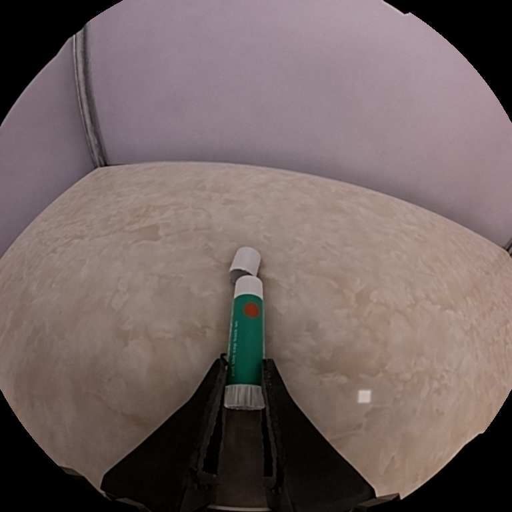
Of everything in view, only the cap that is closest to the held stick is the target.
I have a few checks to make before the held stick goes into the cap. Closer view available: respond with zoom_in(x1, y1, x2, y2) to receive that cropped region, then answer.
zoom_in(140, 230, 300, 390)
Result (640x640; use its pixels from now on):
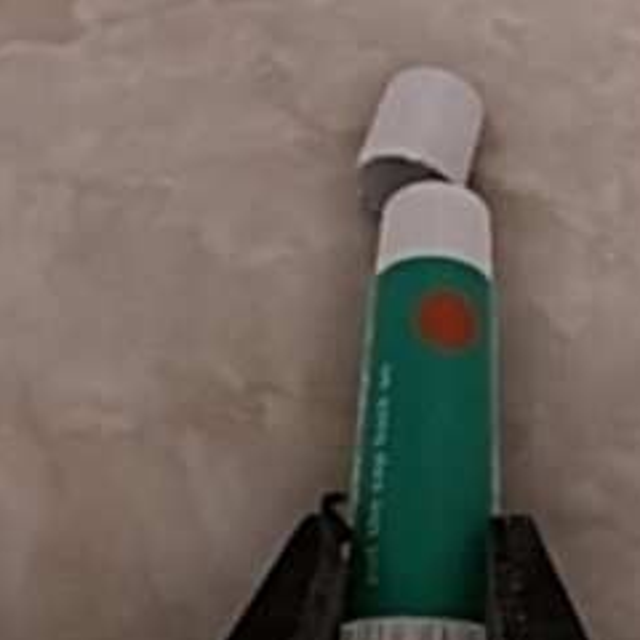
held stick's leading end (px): (436, 217)
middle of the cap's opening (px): (405, 190)
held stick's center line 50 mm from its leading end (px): (425, 496)
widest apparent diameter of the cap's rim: 104 px
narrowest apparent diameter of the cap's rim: 59 px
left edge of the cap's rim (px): (355, 174)
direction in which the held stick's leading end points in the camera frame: [0.01, -0.64, 0.77]
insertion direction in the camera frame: [0.22, -0.71, 0.67]
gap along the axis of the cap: 5.4 mm
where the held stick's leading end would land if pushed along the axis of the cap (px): (443, 192)
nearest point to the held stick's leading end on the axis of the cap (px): (397, 214)

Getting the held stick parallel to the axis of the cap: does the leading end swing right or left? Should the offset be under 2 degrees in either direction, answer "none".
right

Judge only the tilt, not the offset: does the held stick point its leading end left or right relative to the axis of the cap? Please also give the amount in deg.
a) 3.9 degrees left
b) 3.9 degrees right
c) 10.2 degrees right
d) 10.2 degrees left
d

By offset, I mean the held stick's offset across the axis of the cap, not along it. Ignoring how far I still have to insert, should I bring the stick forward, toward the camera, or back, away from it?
I should bring it back.

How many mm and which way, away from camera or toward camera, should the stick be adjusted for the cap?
2.9 mm away from the camera.

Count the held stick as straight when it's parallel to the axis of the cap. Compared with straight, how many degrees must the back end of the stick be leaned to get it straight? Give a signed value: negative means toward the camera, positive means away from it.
+9.4°

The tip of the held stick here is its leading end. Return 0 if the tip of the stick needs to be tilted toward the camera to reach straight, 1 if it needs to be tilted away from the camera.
0

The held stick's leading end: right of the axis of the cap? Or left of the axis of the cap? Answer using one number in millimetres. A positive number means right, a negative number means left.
6.5
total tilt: 13.8 degrees
